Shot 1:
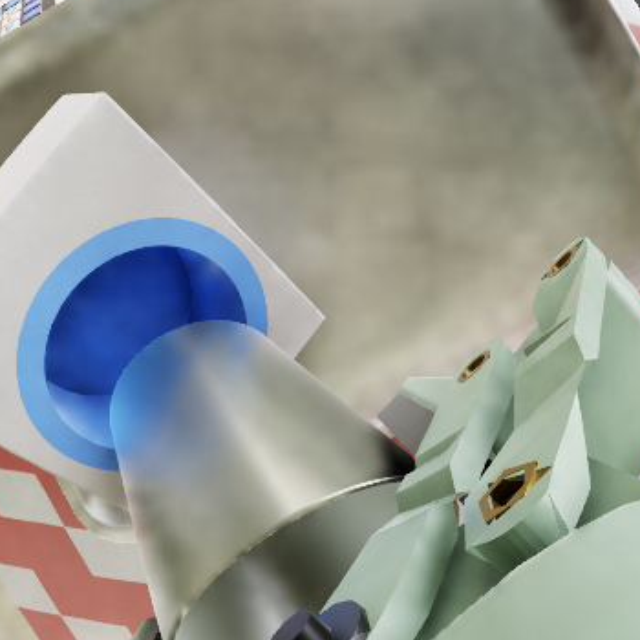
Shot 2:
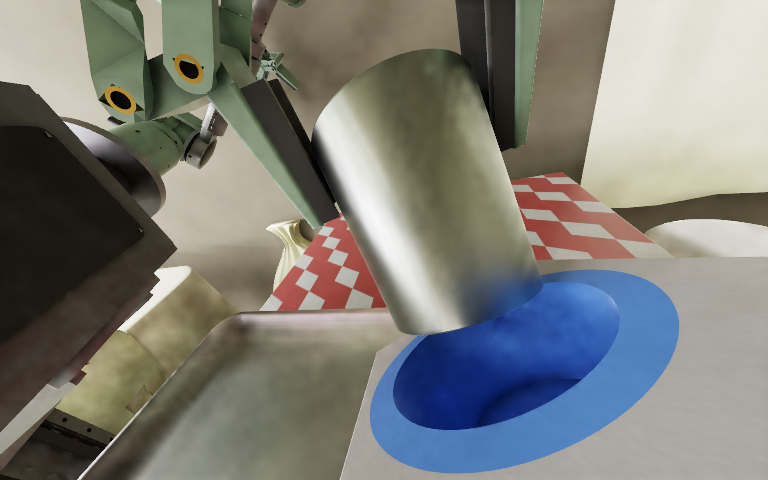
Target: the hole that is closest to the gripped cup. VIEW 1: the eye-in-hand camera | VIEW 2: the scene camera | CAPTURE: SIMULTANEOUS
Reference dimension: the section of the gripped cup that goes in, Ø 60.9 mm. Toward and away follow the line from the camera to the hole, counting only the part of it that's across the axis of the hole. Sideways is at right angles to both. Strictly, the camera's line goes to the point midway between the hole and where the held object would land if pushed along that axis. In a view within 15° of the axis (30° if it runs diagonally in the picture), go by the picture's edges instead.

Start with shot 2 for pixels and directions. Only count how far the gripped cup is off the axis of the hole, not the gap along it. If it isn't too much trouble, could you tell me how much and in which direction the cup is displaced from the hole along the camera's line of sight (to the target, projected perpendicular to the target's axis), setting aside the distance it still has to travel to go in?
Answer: 19.2 mm away from the camera

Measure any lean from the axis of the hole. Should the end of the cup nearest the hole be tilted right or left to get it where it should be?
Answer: right

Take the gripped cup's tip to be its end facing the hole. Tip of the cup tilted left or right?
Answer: Left
